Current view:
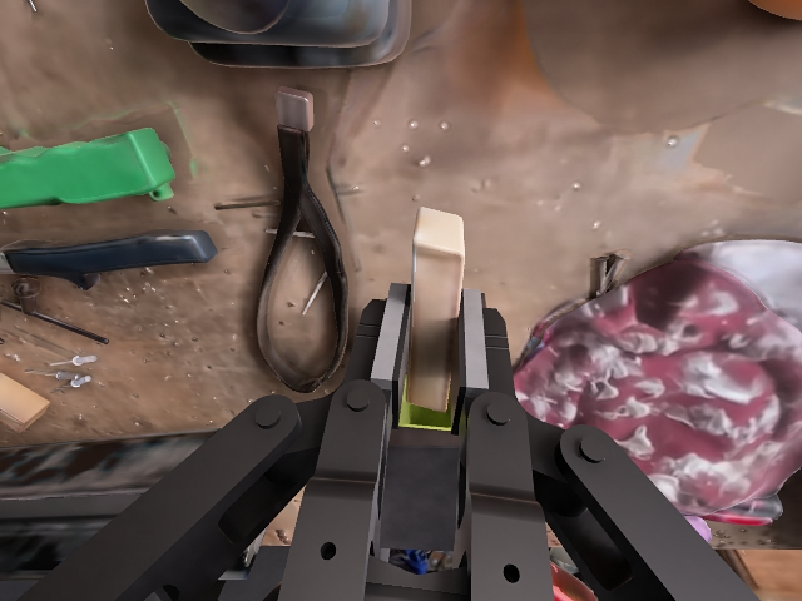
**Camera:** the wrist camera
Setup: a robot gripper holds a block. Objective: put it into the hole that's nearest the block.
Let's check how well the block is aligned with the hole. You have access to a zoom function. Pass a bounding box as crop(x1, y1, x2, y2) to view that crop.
crop(340, 170, 640, 470)
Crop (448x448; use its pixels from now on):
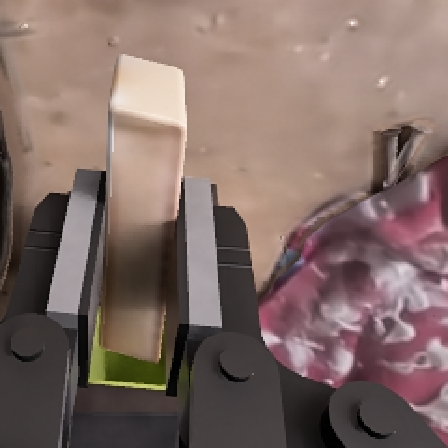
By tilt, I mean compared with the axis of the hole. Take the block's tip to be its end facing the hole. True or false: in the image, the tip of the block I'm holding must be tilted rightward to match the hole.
True
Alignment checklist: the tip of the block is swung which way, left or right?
left
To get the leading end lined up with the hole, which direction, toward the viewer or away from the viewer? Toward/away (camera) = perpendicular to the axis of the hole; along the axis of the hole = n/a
Toward
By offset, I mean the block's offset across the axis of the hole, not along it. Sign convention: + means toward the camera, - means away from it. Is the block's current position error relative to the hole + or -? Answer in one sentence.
The error is -.
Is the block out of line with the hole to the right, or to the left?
right
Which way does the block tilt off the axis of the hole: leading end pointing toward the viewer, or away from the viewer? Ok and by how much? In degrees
Away, 11°
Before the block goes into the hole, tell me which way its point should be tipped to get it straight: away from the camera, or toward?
Toward
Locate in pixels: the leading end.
(131, 328)
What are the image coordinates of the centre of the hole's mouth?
(129, 343)
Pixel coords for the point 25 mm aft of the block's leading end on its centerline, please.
(138, 255)
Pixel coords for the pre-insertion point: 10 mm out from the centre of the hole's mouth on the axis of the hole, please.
(125, 312)
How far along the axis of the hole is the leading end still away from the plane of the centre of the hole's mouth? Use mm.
3.2 mm
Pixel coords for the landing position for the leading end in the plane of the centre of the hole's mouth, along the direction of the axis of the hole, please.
(132, 338)
